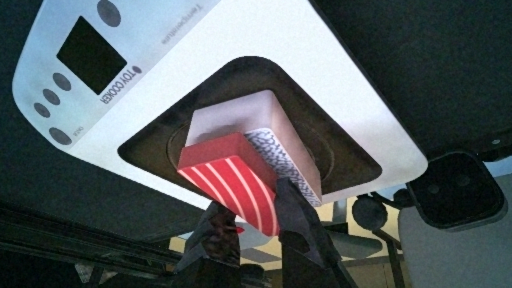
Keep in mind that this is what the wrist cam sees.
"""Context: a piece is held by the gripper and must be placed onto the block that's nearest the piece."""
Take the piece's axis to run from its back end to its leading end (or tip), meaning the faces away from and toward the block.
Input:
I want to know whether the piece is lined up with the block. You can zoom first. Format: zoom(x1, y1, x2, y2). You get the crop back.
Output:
zoom(100, 10, 360, 270)
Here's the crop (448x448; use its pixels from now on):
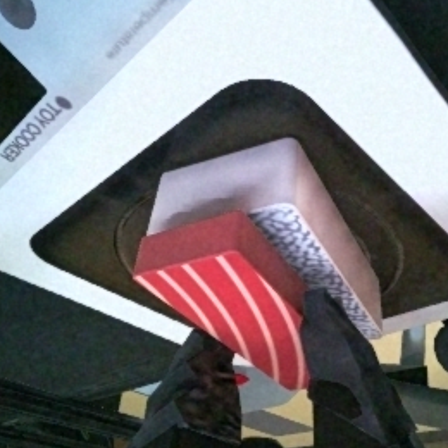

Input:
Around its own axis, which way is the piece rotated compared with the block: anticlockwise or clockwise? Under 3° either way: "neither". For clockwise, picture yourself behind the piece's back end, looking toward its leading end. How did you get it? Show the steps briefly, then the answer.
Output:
Across its leading end, its midline runs from (229, 310) to (316, 293)
Matched to the block, that would run from (229, 309) to (316, 294)
So it's rolled about 1° anticlockwise
Final answer: neither

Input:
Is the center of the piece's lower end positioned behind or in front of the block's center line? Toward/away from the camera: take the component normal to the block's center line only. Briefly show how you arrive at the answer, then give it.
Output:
Leading end at (271, 302), block at (280, 296)
Gap along the axis ≈ 3.2 mm
Pushed straight on, it lands at (272, 291)
Its miss has a component of 4.3 px toward the viewer
Scale that way ≈ 1.77 px/mm
Offset = 4.3 / 1.77 = 2.4 mm
Final answer: in front

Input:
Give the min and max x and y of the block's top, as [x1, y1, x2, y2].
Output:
[138, 200, 386, 352]

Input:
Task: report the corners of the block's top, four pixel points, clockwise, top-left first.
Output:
(138, 238), (290, 200), (386, 339), (274, 352)

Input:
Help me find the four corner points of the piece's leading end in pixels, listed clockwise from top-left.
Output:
(139, 236), (241, 206), (364, 349), (289, 359)

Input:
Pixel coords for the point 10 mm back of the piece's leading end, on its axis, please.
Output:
(269, 338)

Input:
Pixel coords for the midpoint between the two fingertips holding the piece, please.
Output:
(264, 305)

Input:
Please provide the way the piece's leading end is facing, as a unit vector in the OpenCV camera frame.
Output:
[0.05, -0.81, 0.59]

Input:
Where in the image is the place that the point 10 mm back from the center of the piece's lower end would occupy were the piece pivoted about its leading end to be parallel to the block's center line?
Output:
(269, 338)
